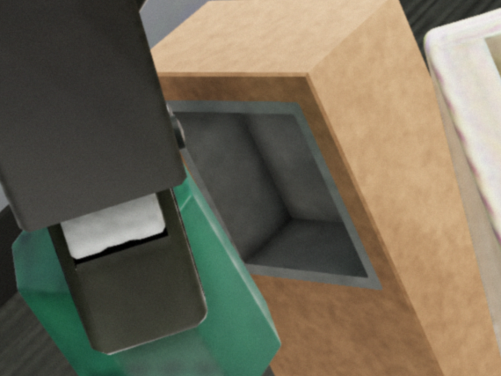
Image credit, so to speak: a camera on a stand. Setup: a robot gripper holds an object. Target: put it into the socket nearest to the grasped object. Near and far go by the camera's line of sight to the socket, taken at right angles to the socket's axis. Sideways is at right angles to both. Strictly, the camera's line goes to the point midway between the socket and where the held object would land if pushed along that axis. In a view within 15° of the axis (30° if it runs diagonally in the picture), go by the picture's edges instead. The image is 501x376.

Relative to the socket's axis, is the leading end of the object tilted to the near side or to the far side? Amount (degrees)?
1 deg to the far side
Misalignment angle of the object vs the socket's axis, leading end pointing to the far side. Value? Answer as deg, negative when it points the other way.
1
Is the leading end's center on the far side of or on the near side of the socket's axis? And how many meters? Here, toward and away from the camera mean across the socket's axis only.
0.0107 m to the near side
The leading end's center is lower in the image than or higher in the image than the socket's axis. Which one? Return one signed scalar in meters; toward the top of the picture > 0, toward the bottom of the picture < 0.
0.0049
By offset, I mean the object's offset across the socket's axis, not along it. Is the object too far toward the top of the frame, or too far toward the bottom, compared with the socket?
Too far toward the top
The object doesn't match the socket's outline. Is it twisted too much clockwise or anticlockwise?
clockwise
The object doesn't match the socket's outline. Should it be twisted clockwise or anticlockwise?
anticlockwise
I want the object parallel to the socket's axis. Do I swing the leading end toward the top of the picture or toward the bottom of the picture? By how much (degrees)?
9 deg down
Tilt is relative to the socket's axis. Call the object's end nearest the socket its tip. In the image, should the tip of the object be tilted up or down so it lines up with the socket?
down
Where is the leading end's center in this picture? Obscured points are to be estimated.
(195, 228)
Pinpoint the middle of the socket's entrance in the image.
(267, 193)
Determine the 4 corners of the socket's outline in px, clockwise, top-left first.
(168, 110), (294, 114), (369, 278), (243, 263)
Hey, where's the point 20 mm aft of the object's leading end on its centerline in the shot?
(142, 299)
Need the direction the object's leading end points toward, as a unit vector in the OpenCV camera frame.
[0.51, -0.69, 0.52]
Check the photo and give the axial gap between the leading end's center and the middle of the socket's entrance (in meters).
0.0250
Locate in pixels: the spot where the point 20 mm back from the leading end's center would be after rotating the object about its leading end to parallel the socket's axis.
(130, 288)
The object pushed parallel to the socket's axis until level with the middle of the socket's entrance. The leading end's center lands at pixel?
(271, 156)
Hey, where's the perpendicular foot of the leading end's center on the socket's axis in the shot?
(192, 264)
